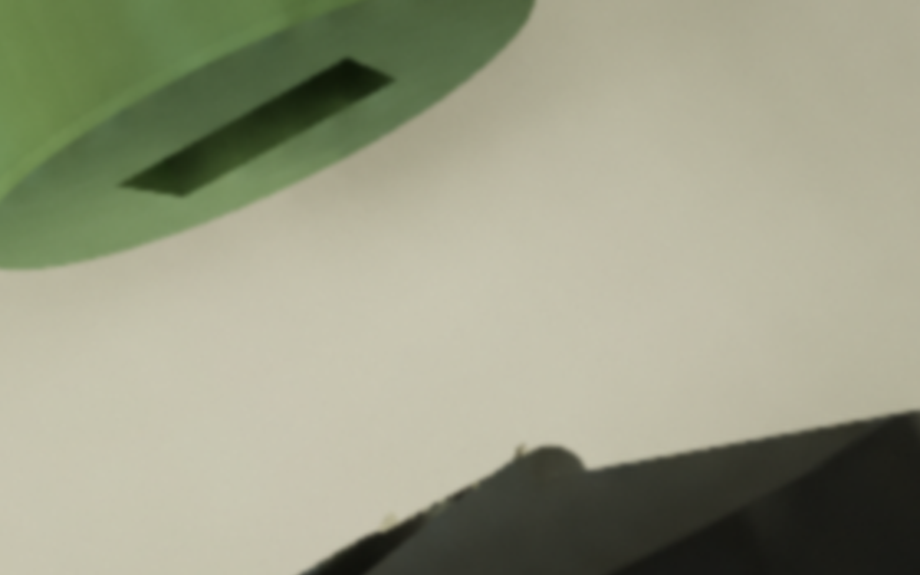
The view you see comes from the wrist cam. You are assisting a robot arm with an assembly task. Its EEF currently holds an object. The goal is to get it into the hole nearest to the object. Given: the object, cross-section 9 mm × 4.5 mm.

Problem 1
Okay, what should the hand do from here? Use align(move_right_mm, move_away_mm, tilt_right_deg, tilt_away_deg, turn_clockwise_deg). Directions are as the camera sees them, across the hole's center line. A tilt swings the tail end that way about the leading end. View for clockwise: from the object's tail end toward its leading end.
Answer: align(-0.9, -4.2, -3, -11, -2)
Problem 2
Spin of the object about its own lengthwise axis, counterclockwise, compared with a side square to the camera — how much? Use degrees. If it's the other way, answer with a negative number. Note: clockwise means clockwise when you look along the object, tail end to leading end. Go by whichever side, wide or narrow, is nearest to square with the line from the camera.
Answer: 13
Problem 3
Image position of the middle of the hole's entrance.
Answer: (261, 131)
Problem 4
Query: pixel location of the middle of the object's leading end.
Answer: (450, 489)
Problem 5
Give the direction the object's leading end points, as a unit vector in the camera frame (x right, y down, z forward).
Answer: [-0.48, -0.87, -0.02]
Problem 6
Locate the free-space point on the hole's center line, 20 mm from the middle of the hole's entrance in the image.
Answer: (419, 462)
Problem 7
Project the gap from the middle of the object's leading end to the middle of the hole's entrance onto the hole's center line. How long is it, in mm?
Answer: 21.8 mm
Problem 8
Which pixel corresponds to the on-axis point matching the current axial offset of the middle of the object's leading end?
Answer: (434, 494)
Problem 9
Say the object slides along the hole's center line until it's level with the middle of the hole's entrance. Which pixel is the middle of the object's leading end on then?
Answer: (282, 140)
